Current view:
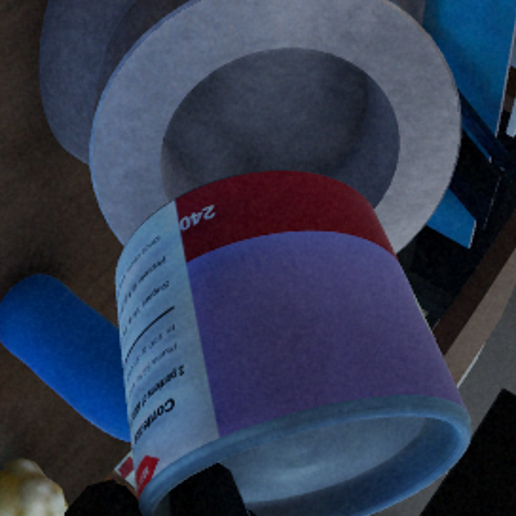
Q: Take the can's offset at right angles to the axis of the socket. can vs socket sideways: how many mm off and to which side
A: 14.5 mm, left

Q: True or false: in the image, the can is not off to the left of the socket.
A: False

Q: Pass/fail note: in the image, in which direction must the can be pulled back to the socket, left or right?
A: Right

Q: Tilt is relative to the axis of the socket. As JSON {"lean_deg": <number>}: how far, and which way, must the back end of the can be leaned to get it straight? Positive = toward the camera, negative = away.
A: {"lean_deg": 14}

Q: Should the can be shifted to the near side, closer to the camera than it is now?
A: Yes

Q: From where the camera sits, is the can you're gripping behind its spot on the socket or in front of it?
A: Behind

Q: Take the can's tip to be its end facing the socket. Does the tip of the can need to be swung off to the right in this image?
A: Yes.
